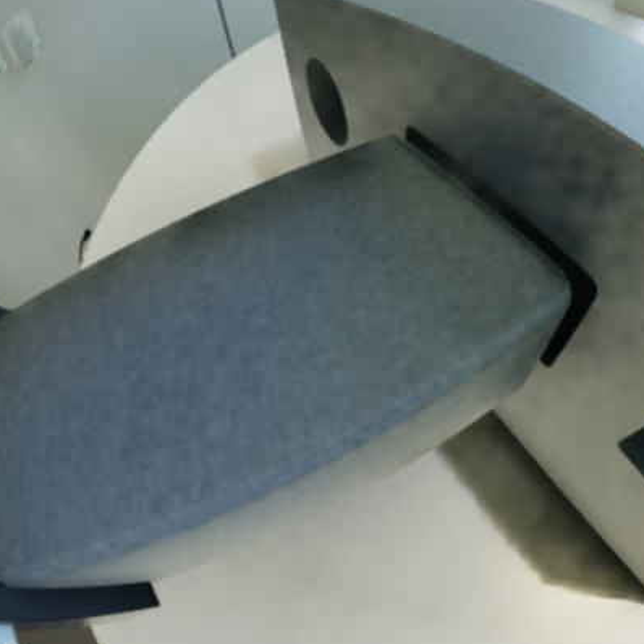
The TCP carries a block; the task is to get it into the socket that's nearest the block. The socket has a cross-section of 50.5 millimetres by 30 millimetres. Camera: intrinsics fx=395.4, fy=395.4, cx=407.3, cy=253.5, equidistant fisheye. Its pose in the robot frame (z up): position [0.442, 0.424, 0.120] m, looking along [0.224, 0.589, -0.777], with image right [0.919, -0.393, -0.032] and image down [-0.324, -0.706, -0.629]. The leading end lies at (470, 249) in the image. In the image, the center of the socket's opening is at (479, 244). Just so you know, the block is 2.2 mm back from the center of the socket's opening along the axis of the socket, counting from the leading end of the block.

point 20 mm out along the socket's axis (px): (392, 294)
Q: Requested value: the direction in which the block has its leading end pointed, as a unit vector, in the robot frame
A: [0.98, 0.17, -0.05]
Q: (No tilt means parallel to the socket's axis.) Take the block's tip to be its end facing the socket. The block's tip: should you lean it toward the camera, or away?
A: toward
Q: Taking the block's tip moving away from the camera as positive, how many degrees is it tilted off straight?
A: 2°
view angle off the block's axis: 60°
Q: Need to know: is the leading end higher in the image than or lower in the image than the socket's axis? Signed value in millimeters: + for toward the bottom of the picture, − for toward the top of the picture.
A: 0.0
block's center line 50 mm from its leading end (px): (224, 374)
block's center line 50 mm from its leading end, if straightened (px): (231, 382)
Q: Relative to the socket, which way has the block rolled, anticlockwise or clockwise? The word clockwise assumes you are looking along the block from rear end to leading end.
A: anticlockwise
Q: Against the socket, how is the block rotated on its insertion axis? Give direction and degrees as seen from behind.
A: Anticlockwise 2°
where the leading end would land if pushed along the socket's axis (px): (479, 244)
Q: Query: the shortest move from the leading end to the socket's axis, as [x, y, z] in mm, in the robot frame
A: [0.0, 0.0, -0.1]
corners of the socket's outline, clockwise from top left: (405, 121), (602, 287), (548, 370), (409, 221)
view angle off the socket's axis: 61°
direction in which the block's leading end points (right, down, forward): [0.84, -0.41, 0.36]
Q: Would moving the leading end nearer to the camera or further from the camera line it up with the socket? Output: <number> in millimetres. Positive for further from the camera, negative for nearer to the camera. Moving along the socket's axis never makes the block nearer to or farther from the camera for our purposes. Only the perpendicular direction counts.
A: 0.1
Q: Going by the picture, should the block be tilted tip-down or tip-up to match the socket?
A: tip-up
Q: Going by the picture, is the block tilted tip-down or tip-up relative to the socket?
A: tip-down
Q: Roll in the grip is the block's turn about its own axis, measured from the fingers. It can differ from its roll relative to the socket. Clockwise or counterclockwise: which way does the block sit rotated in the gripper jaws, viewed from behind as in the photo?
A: Counterclockwise
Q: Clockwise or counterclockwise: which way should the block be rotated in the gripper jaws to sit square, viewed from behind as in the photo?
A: Clockwise
